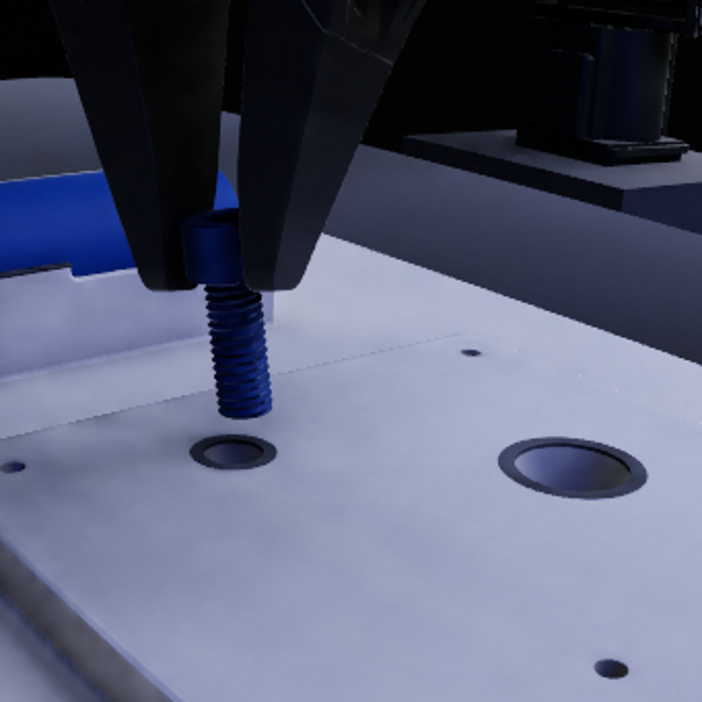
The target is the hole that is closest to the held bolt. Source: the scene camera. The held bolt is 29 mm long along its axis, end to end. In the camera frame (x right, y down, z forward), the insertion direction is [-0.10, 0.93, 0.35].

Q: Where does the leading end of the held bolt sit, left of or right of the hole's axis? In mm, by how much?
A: right, 1.8 mm
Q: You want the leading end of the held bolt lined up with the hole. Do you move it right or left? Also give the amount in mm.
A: left, 1.8 mm
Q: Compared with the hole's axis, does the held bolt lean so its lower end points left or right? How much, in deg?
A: right, 7.0 degrees
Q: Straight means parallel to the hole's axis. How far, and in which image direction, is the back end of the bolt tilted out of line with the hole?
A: 7.0° to the left
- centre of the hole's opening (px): (233, 451)
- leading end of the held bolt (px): (246, 410)
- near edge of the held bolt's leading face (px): (246, 420)
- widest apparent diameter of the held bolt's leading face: 56 px
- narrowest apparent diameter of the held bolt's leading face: 20 px
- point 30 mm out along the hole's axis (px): (236, 247)
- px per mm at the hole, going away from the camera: 2.8
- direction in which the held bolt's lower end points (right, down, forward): [0.02, 0.93, 0.37]
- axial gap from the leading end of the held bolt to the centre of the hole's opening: 5.1 mm
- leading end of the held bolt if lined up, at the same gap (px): (233, 418)
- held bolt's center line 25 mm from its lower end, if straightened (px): (249, 241)
